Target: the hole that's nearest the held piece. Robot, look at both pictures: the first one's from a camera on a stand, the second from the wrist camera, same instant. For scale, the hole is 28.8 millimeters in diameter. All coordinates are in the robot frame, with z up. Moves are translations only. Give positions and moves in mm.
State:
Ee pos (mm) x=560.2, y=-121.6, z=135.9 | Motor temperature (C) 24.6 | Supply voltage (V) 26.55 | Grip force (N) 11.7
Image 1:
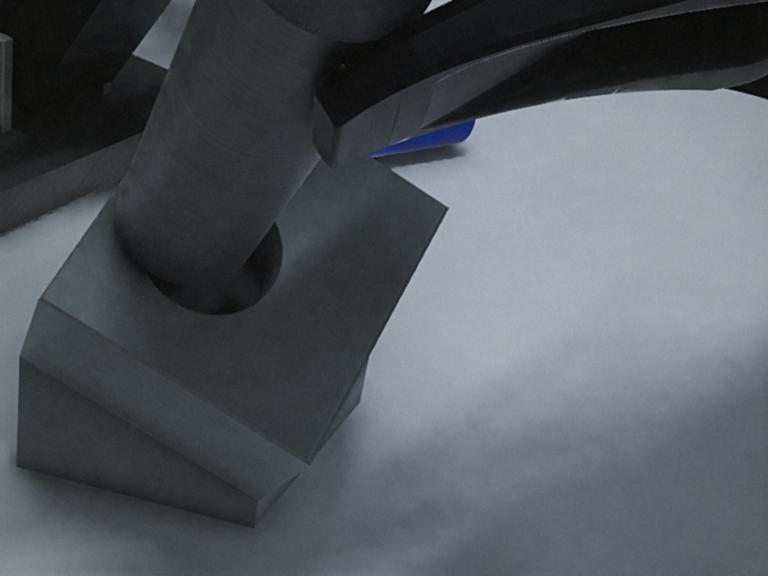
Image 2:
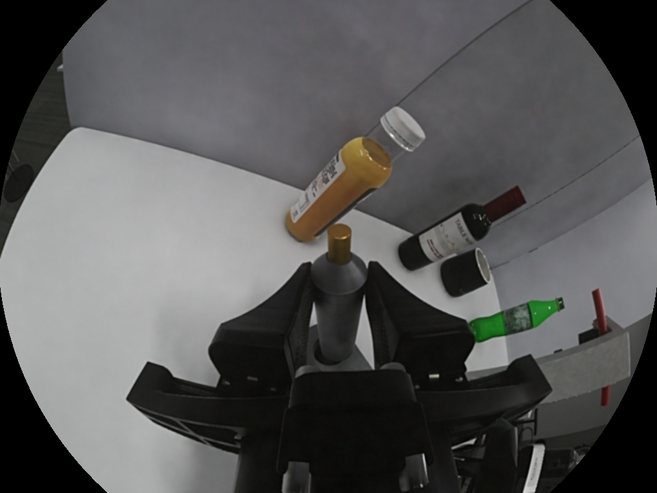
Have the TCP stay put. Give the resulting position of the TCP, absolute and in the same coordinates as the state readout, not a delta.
x=560.2, y=-121.6, z=135.9
